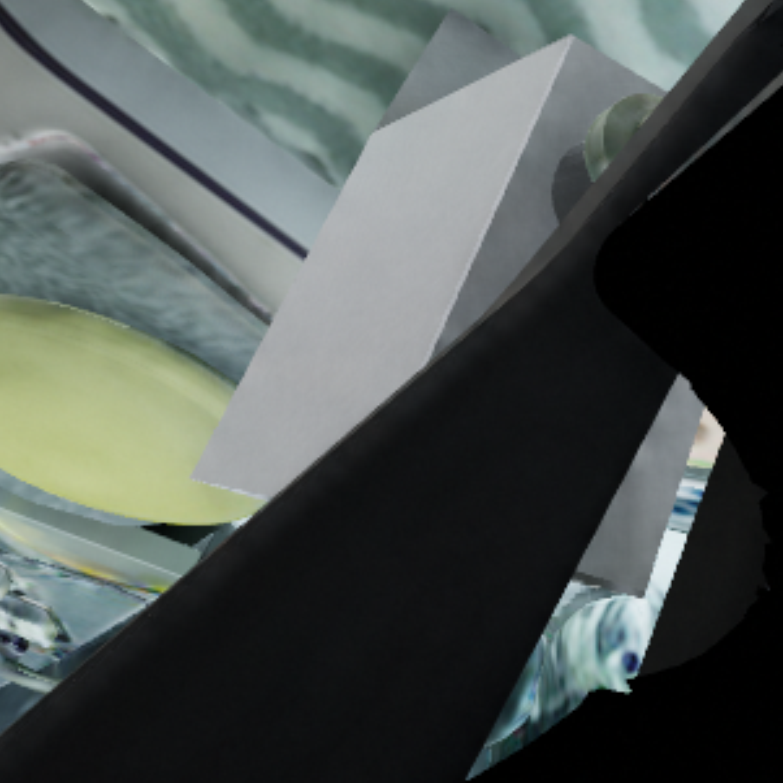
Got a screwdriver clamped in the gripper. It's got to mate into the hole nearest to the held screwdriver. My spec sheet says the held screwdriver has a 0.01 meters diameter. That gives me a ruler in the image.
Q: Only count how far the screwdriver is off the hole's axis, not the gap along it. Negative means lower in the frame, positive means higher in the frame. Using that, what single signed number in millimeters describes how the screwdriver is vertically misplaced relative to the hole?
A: +2.4 mm
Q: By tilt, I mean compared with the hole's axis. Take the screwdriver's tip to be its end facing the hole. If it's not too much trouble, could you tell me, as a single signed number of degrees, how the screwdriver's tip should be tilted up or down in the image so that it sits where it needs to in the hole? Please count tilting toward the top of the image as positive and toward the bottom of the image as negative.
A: +9.3°
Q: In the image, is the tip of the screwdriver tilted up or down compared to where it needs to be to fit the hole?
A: down
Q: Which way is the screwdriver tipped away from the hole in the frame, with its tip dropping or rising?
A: dropping
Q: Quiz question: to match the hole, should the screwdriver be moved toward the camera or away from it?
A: Away from it
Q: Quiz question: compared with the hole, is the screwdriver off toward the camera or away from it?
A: Toward it
